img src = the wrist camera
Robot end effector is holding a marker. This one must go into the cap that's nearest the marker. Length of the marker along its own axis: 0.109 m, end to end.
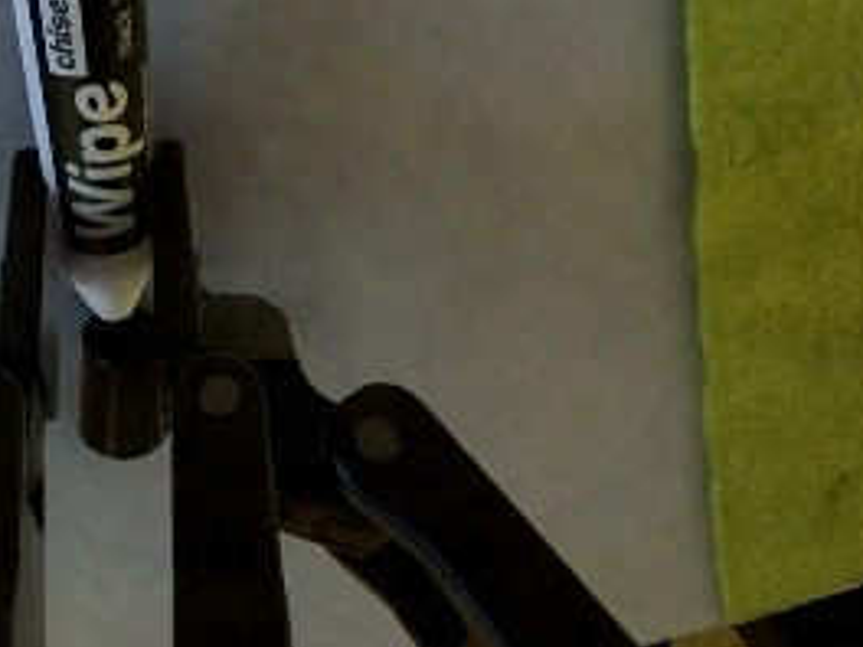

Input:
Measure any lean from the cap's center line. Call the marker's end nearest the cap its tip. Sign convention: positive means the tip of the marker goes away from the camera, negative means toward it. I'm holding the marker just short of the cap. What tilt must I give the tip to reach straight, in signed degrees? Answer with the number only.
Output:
-15
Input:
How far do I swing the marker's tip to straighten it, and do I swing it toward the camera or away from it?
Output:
15°, toward the camera
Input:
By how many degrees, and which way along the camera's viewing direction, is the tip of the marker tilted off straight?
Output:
15° away from the camera
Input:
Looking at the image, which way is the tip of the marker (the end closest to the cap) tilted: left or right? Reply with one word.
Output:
right
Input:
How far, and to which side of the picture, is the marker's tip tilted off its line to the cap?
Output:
3° to the right
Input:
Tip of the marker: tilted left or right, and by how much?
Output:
Right by 3°
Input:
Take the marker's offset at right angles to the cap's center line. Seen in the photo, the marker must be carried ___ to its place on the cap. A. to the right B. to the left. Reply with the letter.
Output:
A
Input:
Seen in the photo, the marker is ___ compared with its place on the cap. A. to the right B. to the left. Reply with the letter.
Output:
B
